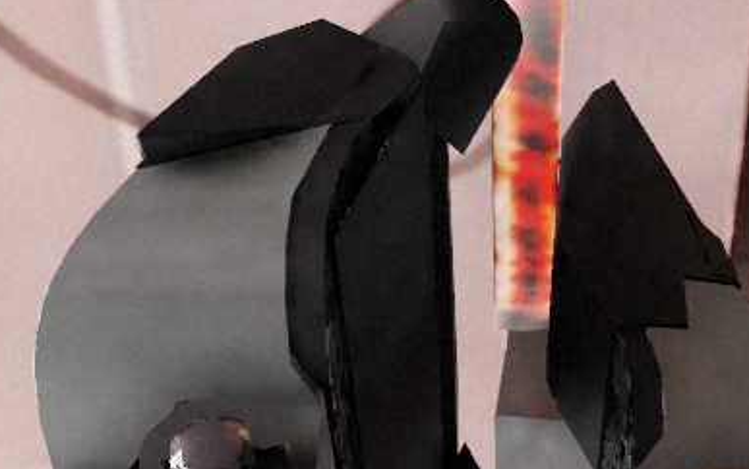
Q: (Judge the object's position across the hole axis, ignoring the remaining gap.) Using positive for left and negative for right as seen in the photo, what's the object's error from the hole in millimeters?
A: +7.1 mm
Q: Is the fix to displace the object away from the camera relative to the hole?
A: Yes
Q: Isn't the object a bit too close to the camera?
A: Yes
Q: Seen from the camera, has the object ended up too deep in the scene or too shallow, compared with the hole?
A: Too shallow
